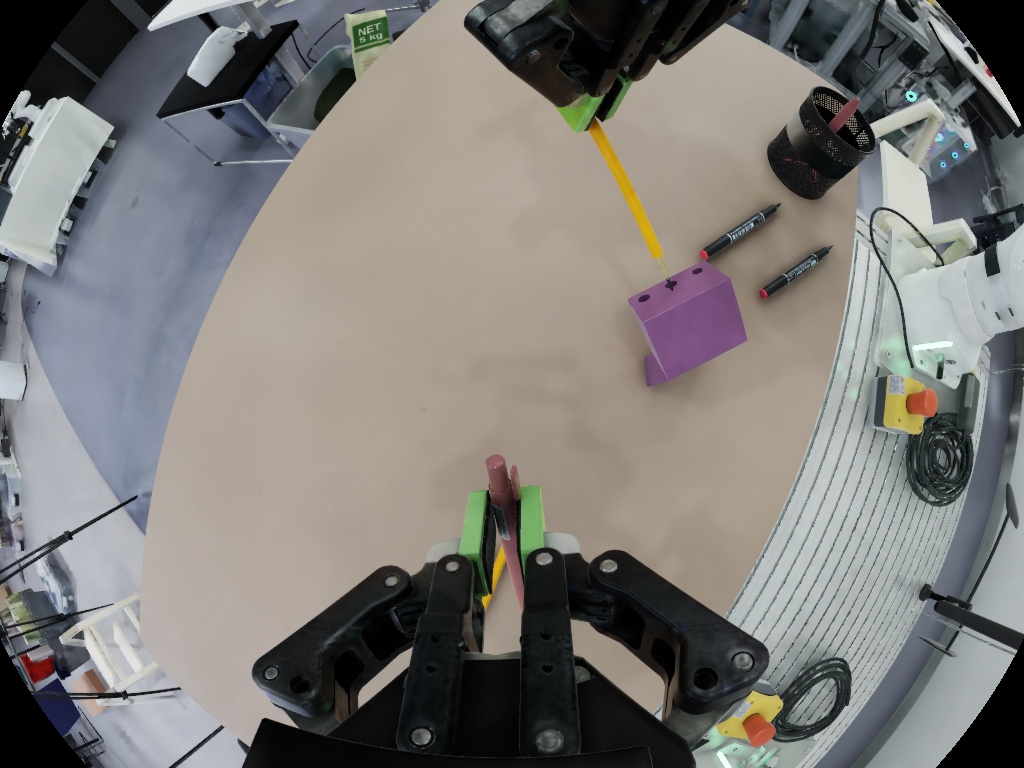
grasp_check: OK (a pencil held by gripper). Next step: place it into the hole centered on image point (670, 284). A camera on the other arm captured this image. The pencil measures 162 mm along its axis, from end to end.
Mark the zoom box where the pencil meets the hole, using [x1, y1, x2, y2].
[620, 250, 720, 350]
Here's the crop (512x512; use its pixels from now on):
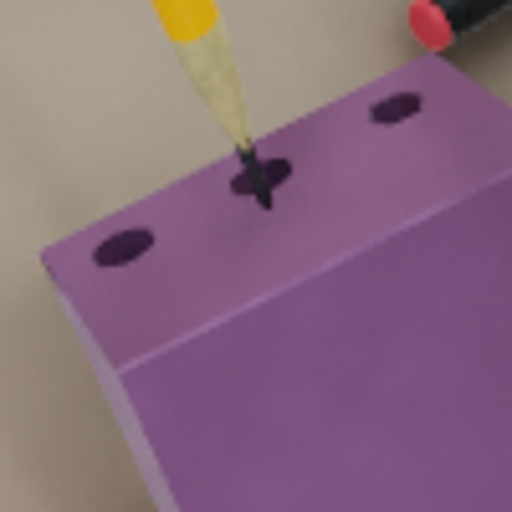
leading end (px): x=269, y=208
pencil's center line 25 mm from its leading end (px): x=196, y=34
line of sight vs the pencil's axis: 64°
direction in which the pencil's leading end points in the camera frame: [0.51, 0.73, 0.46]
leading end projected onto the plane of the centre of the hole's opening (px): x=269, y=209
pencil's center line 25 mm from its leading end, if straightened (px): x=195, y=36
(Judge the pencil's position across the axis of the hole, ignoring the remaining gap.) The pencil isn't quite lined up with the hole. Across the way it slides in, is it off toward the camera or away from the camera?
toward
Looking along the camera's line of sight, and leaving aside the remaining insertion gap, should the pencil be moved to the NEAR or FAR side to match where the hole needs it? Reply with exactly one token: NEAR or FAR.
FAR
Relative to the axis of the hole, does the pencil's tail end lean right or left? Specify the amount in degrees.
right, 1°
